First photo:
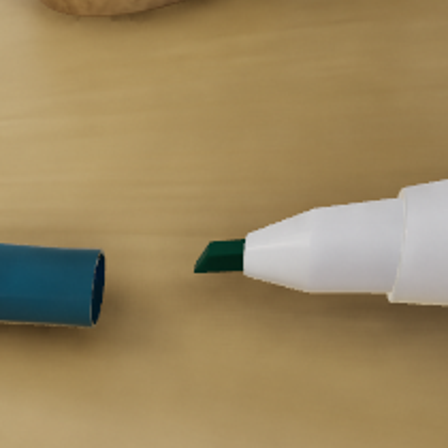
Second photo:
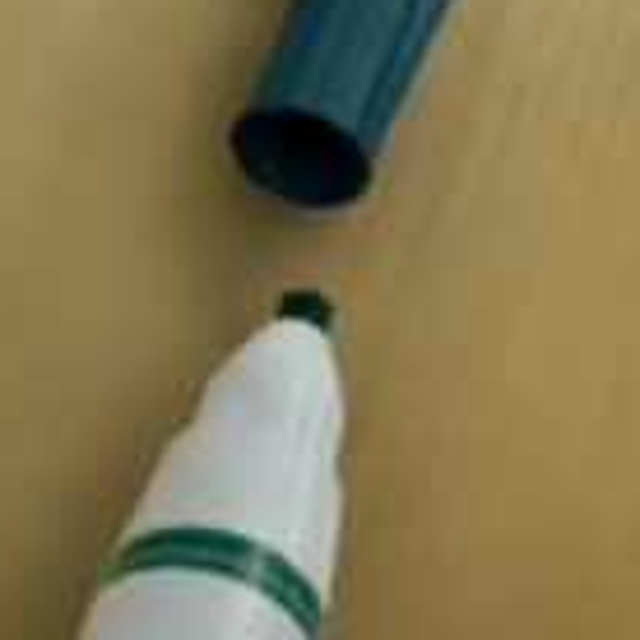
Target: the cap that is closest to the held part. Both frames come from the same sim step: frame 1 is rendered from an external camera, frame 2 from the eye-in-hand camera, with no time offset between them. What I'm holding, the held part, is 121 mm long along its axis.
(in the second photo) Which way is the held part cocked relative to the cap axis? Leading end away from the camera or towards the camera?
Away

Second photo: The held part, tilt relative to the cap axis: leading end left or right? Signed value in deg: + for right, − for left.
-3

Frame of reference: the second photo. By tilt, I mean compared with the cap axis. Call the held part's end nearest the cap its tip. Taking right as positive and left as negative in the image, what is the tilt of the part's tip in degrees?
-3°
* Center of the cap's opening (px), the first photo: (98, 289)
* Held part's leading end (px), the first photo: (193, 261)
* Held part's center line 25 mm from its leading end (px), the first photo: (398, 250)
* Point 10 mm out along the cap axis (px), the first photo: (158, 292)
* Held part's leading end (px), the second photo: (304, 294)
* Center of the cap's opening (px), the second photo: (300, 157)
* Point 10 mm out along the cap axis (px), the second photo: (266, 233)
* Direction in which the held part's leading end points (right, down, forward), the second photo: [0.17, -0.60, 0.78]
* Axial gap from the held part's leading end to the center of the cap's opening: 15 mm
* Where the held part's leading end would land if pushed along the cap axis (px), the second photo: (352, 179)
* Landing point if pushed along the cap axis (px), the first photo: (102, 259)

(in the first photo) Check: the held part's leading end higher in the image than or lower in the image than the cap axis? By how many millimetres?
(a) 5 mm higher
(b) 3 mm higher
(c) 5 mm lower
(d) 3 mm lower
a

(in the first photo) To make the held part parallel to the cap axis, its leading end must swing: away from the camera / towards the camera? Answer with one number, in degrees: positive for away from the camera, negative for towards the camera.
-11
